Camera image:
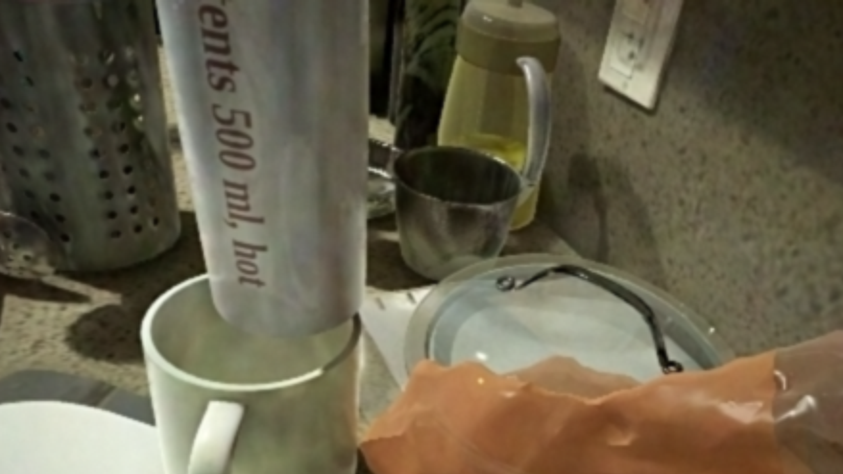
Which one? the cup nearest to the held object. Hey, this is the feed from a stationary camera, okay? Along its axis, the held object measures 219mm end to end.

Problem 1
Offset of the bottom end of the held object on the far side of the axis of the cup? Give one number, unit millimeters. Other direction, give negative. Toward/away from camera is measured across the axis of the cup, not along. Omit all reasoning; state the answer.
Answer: 19
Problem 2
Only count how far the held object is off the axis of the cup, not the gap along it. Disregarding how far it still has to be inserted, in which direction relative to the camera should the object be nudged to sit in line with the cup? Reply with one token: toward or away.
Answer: toward
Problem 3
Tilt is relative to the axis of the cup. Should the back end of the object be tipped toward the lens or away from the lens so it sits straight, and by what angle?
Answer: Away from the lens, 3°
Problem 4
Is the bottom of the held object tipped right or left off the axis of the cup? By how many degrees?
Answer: right, 3°
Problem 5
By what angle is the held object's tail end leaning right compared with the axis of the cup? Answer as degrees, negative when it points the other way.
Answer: -3
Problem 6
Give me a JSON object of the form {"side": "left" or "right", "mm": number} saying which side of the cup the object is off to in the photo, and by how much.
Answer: {"side": "right", "mm": 16}
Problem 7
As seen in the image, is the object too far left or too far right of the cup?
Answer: Too far right
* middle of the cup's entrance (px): [256, 321]
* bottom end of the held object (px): [291, 291]
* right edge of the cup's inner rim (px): [352, 319]
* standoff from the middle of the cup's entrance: 3 mm
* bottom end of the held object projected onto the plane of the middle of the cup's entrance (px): [291, 296]
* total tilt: 4°
